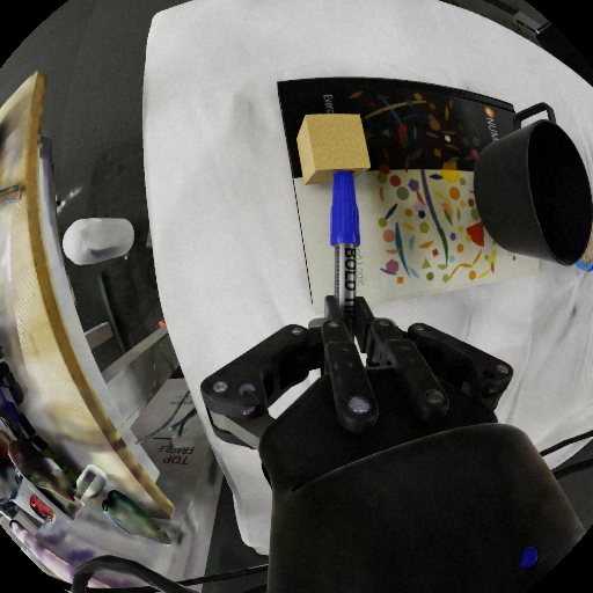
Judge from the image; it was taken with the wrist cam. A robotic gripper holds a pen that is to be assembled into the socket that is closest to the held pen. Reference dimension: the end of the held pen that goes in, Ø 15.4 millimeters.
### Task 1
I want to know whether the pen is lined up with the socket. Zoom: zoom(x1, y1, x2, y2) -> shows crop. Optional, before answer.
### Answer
zoom(280, 130, 400, 250)
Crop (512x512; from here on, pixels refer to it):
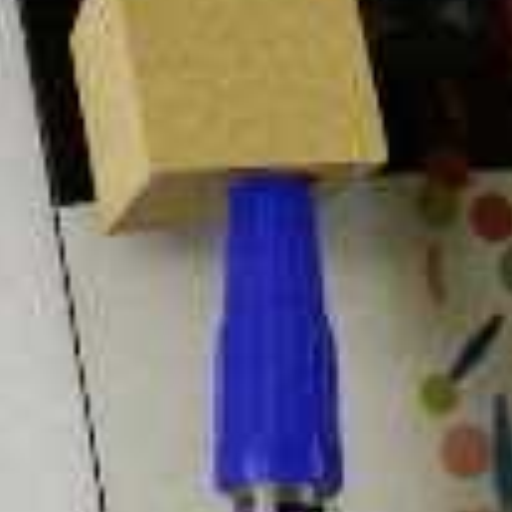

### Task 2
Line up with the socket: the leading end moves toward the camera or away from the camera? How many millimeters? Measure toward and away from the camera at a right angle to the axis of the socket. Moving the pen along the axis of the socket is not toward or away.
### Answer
Can't tell exactly from this view: probably between 4.0 mm toward and 11.0 mm away. I'd look again from closer, or from another side.

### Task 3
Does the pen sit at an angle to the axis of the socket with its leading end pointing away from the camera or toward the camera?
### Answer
Away

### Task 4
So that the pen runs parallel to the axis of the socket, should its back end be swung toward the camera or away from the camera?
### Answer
Away

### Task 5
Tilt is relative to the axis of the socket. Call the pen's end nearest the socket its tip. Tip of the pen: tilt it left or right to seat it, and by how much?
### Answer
Left by 6°

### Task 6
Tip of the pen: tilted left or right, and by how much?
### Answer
Right by 6°
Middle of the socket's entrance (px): (271, 185)
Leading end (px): (270, 189)
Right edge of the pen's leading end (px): (312, 188)
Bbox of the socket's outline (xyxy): [219, 171, 322, 198]
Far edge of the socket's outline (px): (272, 196)
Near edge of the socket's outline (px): (269, 173)
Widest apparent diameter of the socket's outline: 104 px
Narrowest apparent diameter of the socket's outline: 22 px
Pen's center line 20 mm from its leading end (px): (274, 303)
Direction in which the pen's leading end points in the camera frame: [0.01, -1.00, -0.02]
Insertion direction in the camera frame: [-0.15, -0.96, -0.22]
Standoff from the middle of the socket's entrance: 1.6 mm
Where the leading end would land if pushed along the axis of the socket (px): (268, 180)
